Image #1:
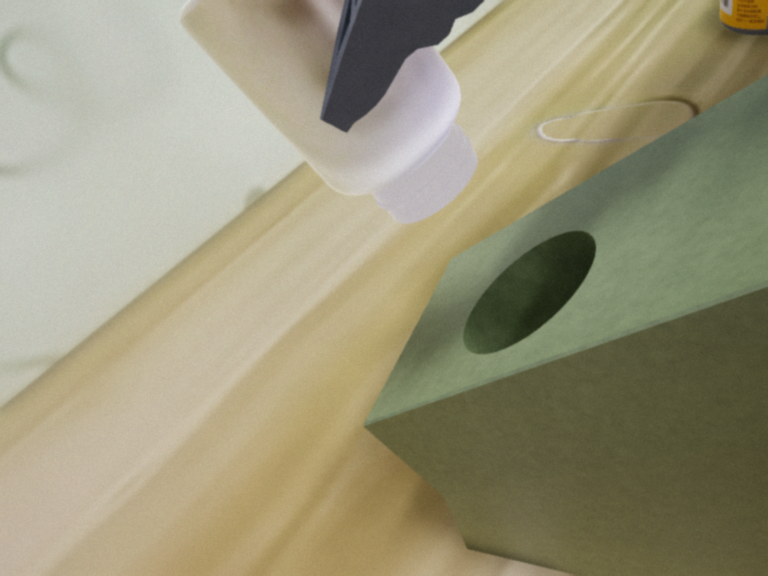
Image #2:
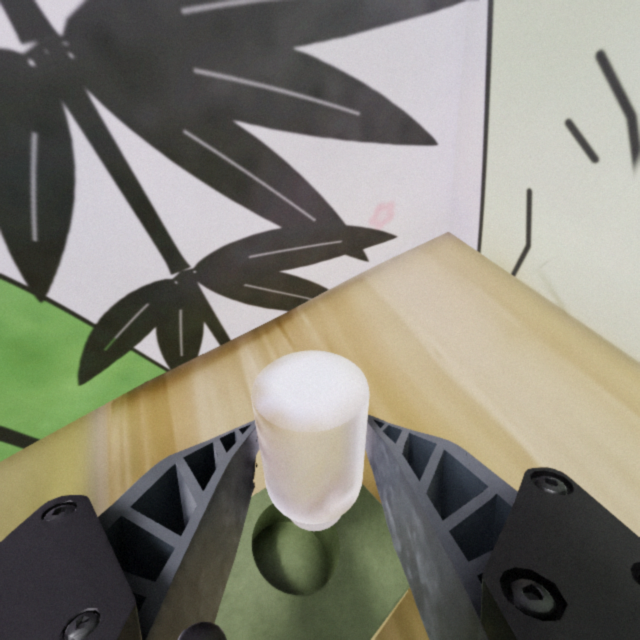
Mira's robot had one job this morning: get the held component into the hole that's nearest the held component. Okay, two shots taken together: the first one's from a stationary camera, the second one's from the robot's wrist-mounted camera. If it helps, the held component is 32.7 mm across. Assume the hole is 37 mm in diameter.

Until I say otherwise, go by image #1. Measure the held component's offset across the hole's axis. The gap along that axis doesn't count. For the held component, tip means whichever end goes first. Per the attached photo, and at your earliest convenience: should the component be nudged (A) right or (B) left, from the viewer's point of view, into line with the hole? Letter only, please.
B
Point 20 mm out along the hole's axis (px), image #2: [307, 513]
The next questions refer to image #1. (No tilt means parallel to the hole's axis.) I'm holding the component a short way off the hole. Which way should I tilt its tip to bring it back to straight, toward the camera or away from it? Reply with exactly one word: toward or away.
toward
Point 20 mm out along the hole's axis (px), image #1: [465, 228]
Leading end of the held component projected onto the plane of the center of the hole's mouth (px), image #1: [529, 285]
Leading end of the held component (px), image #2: [315, 499]
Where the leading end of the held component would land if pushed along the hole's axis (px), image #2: [296, 544]
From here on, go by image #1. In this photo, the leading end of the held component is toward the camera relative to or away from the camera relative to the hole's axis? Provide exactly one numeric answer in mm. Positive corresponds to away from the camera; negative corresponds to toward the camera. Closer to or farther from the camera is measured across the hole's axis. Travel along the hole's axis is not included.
0.3
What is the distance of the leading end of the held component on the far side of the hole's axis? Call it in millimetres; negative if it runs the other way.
0.3
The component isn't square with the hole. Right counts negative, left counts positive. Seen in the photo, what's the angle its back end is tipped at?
-4°
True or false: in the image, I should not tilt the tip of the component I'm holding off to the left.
True
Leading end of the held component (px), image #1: [433, 185]
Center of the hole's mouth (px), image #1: [525, 290]
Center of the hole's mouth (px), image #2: [296, 540]
